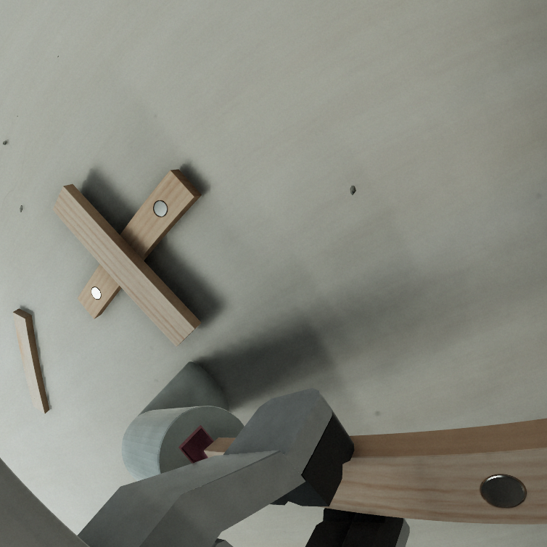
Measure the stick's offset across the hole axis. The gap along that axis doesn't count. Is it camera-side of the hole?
No.
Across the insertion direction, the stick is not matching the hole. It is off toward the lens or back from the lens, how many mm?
Back from the lens, 1.8 mm.
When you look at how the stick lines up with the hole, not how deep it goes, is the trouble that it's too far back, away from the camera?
Yes
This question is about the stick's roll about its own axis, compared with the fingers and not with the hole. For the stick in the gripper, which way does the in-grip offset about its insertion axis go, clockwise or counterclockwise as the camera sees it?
clockwise
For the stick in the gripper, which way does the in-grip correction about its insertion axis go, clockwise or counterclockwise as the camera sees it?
counterclockwise
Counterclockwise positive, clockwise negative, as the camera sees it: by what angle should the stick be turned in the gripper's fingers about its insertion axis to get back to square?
8°
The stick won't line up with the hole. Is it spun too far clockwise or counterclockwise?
It's spun 7° too far clockwise.
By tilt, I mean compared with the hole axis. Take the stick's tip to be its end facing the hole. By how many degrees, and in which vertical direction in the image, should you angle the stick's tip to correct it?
2° up
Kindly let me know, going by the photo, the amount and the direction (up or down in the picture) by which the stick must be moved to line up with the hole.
Up, 0.6 mm
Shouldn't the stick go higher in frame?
Yes
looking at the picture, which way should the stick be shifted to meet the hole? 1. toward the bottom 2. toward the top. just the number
2
